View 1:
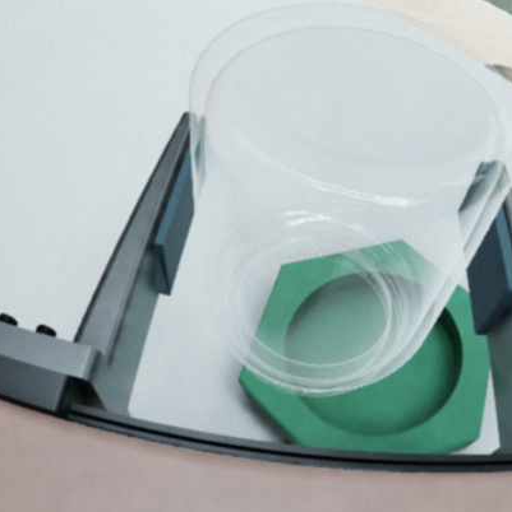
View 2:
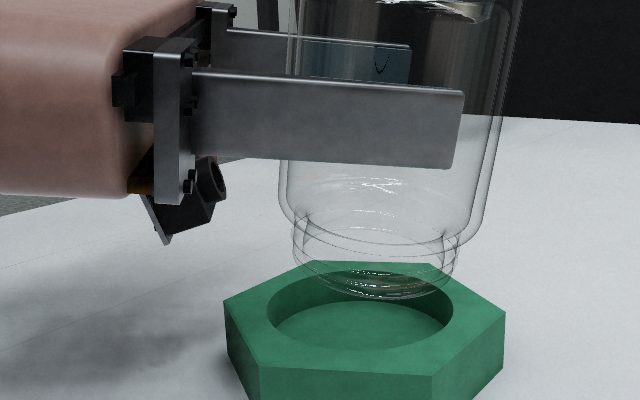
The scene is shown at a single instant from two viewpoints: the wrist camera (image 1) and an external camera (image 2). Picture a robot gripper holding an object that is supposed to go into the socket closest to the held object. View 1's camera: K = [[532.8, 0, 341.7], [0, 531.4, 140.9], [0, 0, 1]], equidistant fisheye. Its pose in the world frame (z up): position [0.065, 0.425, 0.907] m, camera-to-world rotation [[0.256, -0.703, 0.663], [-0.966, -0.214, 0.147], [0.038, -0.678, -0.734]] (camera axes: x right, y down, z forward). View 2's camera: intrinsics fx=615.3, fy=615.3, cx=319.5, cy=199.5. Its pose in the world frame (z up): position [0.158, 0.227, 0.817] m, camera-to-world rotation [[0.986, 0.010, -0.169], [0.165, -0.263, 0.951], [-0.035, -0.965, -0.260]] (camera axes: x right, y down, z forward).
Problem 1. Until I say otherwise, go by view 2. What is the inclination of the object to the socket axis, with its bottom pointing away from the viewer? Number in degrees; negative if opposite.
6

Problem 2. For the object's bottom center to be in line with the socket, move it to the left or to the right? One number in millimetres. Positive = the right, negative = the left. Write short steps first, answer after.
Bottom at (371,259), socket at (358,304)
Gap along the axis ≈ 7.6 mm
Pushed straight in, it lands at (371,278)
Its miss has a component of 13.2 px to the right
Scale that way ≈ 2.72 px/mm
Offset = 13.2 / 2.72 = 4.9 mm
So: -4.9

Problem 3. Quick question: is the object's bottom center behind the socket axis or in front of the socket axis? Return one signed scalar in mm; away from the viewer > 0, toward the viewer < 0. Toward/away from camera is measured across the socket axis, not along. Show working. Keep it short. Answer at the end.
View 2: bottom at (371,259), socket at (358,304)
View 1: bottom at (311,318), socket at (374,349)
Let g be the gap along the axis, d the offset away from view 2's camera, and s the offset to the right in view 2
s ≈ 4.9 mm
In view 2 it looks 16.8 mm out along the axis: 0.91 g + 0.42 d - 0.01 s = 16.8
In view 1 it looks -24.0 mm across the axis (right is positive): -0.99 d - 0.11 s = -24.0
Solving: g = 7.6 mm, d = 23.7 mm
So: 23.7

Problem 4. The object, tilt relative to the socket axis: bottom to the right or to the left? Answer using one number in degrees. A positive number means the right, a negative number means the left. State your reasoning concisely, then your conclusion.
Bottom at (371,259)
50 mm back along its center line: (388,133)
If it were straight, that would be at (369,130)
The difference has a component of 18.4 px to the right
At about 2.81 px/mm, that's 18.4 / 2.81 = 6.5 mm
Its top leans asin(6.5 / 50) = 7° that way, so its bottom points to the left
So: -7
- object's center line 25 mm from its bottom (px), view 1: (320,280)
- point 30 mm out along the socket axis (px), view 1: (383,316)
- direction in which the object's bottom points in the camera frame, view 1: [-0.16, 0.75, 0.64]
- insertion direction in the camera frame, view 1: [-0.04, 0.68, 0.73]
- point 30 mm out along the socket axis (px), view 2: (357,222)
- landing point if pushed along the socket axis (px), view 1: (311,326)

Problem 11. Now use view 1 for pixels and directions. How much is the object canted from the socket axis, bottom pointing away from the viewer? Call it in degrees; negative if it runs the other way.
-7

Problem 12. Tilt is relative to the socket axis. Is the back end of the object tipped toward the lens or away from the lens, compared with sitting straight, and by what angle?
Away from the lens, 7°
